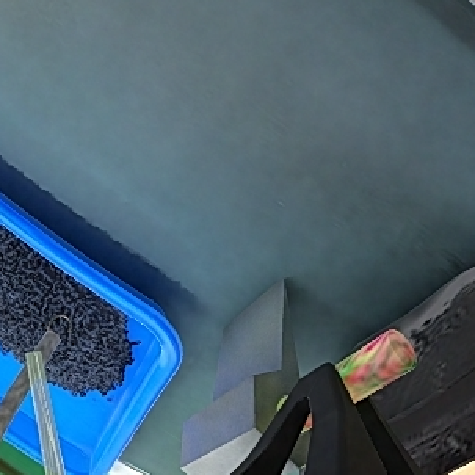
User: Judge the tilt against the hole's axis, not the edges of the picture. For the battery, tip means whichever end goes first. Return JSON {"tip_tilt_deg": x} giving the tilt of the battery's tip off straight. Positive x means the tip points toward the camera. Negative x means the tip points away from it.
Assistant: {"tip_tilt_deg": 3.1}
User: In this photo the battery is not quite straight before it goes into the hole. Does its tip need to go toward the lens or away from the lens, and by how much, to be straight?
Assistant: Away from the lens, 3.1°
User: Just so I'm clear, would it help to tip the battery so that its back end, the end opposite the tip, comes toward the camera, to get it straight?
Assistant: Yes
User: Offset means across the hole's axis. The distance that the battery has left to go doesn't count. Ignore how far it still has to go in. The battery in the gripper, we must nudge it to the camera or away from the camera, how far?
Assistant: Away from the camera, 4.4 mm.
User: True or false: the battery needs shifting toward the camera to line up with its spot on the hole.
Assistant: False
